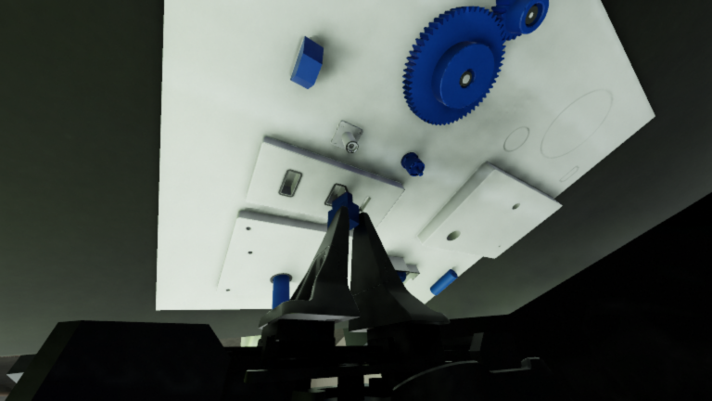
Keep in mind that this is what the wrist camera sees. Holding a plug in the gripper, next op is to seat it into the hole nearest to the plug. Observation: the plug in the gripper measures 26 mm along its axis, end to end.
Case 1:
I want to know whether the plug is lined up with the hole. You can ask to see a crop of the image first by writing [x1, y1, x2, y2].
[280, 140, 380, 240]
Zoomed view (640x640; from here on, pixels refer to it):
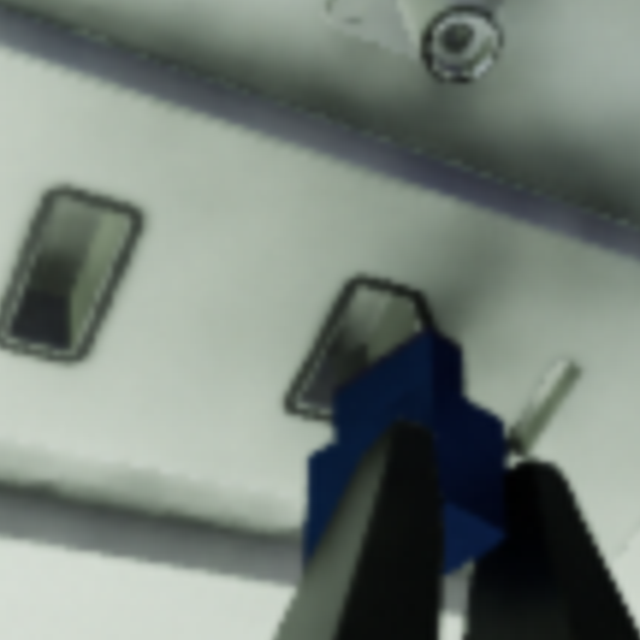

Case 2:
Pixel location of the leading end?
(403, 372)

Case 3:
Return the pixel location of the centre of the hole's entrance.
(364, 355)

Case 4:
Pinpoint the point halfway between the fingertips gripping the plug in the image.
(442, 458)

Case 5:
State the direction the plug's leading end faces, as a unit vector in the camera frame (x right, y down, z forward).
[-0.05, -0.78, 0.62]

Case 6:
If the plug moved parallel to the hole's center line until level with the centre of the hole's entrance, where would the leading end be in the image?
(396, 349)

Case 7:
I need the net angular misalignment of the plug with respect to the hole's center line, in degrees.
15
